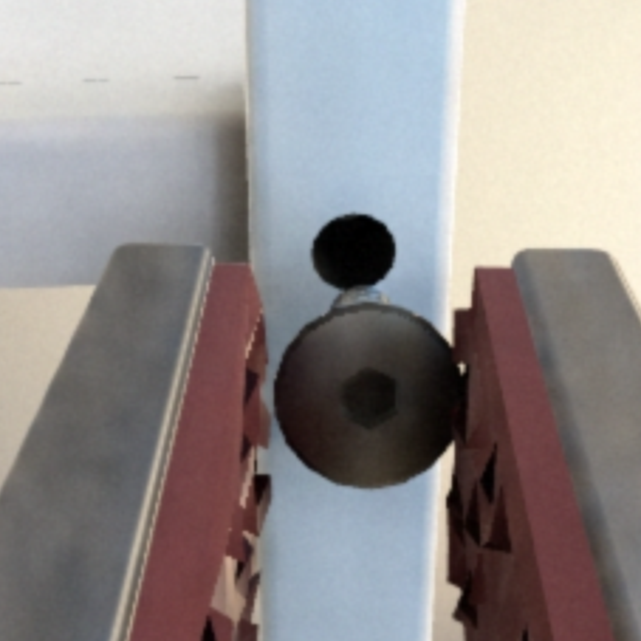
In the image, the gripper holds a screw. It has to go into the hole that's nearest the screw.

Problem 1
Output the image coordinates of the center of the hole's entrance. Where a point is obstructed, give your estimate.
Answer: (353, 252)
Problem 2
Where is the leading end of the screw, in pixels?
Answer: (361, 316)
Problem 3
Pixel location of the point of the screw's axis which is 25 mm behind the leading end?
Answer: (368, 395)
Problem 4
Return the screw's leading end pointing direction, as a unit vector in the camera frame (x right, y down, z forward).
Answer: [0.03, -0.20, 0.98]
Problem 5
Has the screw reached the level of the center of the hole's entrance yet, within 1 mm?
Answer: No
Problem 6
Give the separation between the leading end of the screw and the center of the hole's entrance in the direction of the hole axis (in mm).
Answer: 5.4 mm
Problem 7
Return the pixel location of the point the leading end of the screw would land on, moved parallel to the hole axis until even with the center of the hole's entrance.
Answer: (354, 284)
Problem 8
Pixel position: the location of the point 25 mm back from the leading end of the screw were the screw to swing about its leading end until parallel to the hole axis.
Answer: (404, 521)
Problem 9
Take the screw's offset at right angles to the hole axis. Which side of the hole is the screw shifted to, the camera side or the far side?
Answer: The far side, 2.6 mm.
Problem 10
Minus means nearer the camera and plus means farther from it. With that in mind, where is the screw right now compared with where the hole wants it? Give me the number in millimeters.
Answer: +2.6 mm
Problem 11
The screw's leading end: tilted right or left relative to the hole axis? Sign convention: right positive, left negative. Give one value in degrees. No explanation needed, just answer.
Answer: +1
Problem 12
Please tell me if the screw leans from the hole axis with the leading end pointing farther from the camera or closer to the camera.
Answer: Farther
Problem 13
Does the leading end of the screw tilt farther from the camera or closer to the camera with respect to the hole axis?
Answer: Farther
